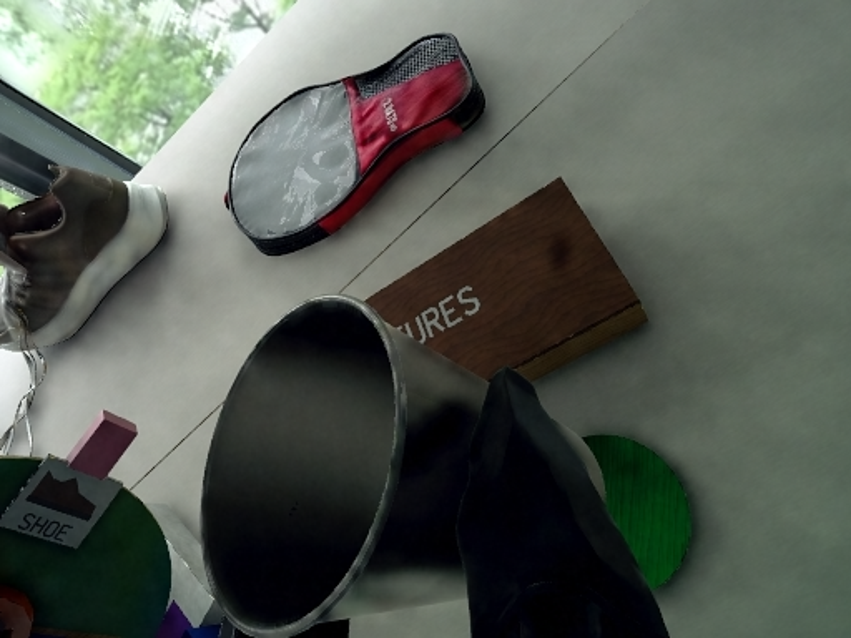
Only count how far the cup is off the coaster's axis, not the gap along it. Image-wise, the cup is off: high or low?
Low
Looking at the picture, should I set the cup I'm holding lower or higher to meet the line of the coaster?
higher
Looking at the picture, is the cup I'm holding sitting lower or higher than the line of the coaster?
lower
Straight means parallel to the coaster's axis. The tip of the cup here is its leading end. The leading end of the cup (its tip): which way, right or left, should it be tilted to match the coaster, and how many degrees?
Left, 15°
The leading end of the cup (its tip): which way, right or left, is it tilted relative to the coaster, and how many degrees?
Right, 15°
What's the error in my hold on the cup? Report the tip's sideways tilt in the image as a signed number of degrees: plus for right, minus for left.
15°
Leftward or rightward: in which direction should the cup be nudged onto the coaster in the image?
Leftward
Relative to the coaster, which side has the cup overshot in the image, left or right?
Right
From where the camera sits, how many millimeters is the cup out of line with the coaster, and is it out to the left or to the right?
16.2 mm, to the right
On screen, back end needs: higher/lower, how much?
Lower, 3°
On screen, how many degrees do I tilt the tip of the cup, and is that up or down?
3°, up
